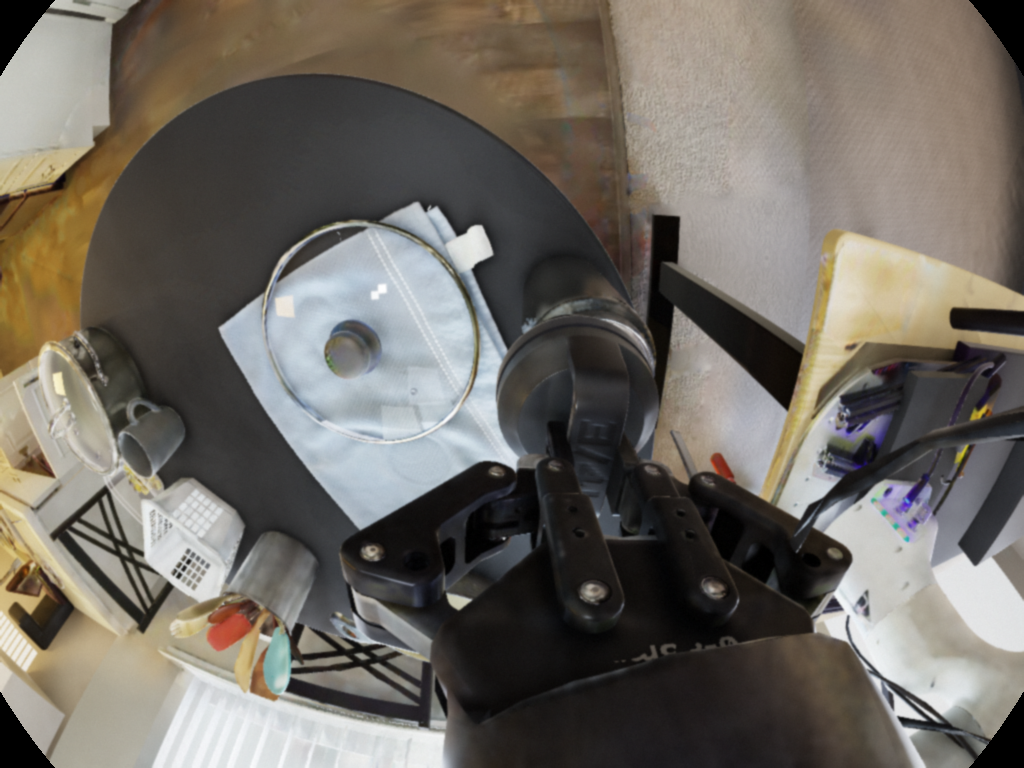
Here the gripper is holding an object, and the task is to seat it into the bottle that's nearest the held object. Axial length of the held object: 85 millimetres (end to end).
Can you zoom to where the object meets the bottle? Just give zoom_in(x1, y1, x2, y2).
zoom_in(430, 260, 690, 520)
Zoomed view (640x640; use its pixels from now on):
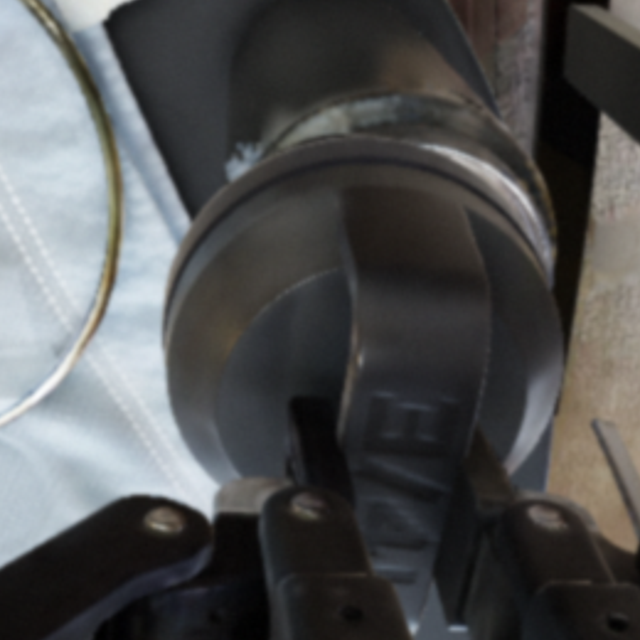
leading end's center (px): (348, 276)
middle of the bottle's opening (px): (403, 289)
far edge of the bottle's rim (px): (433, 410)
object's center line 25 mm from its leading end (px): (358, 328)
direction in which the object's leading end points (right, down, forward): [0.05, -0.45, 0.89]
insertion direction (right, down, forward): [0.04, -0.44, 0.90]
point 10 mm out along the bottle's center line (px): (409, 308)
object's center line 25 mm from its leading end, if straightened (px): (359, 327)
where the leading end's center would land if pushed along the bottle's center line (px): (345, 262)
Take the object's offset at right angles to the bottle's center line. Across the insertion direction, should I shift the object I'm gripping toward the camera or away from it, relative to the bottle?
I should shift it away from the camera.
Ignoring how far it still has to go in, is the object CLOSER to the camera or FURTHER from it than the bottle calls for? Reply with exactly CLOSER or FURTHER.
CLOSER
